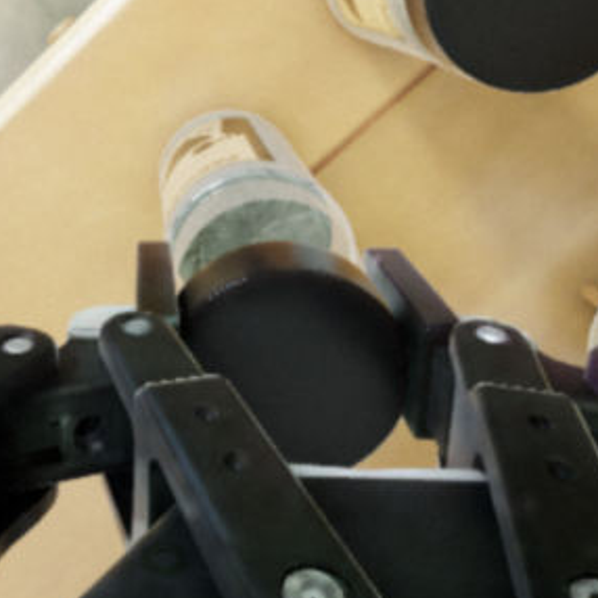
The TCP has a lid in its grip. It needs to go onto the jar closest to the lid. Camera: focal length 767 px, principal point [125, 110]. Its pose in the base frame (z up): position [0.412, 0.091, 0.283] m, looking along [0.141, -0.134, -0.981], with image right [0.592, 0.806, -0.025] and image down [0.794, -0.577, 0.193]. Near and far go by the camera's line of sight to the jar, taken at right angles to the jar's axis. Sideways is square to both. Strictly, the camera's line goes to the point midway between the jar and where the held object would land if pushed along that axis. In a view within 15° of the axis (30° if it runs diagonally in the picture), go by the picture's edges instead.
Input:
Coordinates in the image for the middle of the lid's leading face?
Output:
[276, 345]

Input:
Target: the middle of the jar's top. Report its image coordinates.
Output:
[260, 263]

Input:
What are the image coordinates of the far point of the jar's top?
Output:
[290, 347]

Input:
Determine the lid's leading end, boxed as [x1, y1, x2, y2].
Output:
[163, 240, 392, 442]

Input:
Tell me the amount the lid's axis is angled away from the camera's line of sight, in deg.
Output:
33°

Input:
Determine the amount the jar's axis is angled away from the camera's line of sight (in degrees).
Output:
24°

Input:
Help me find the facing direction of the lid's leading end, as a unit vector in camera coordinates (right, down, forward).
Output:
[0.03, -0.26, 0.97]

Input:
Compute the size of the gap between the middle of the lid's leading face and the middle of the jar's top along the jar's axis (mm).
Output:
26.3 mm

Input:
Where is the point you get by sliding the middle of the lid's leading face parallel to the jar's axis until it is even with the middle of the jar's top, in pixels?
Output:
[257, 288]

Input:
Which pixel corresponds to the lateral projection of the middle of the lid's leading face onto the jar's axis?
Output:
[280, 316]

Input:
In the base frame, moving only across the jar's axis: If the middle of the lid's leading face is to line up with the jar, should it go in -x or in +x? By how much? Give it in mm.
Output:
-x, 4.5 mm

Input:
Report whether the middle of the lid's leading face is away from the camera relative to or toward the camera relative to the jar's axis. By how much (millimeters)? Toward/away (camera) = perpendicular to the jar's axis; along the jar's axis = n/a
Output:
away, 5.4 mm

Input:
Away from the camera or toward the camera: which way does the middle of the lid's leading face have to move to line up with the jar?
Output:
toward

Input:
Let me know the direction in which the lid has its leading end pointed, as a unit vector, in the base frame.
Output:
[-0.05, 0.04, -1.00]

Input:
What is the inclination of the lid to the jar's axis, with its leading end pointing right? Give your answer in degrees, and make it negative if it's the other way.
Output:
2

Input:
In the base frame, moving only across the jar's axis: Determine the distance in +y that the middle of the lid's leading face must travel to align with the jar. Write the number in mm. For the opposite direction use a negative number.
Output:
4.0

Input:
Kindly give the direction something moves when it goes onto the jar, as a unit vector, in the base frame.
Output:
[0.00, 0.00, -1.00]

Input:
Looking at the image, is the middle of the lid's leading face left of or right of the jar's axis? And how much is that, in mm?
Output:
left, 2.6 mm

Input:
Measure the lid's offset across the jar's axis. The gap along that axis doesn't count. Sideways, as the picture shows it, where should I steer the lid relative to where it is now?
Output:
Further right

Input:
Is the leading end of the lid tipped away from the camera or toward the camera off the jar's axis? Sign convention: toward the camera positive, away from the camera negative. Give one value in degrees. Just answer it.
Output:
3

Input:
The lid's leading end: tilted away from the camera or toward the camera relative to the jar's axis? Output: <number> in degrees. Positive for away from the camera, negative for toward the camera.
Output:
-3
